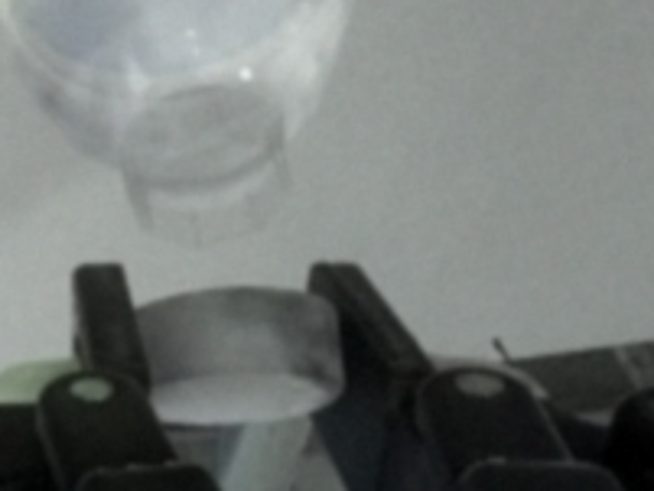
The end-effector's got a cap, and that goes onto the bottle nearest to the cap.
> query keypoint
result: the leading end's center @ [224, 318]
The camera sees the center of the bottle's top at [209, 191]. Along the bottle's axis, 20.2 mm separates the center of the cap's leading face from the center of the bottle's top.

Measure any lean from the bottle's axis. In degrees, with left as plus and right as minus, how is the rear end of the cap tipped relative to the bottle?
+5°
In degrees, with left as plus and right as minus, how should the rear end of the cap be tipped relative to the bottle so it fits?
-5°
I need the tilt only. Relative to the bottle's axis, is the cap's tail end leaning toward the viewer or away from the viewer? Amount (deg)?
23° away
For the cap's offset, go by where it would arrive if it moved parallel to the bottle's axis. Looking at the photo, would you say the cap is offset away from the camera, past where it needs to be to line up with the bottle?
Yes
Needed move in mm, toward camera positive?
4.5 mm
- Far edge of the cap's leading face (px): [234, 345]
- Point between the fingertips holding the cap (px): [210, 323]
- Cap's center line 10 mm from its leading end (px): [230, 389]
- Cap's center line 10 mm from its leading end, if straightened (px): [235, 376]
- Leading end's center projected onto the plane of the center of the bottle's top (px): [206, 214]
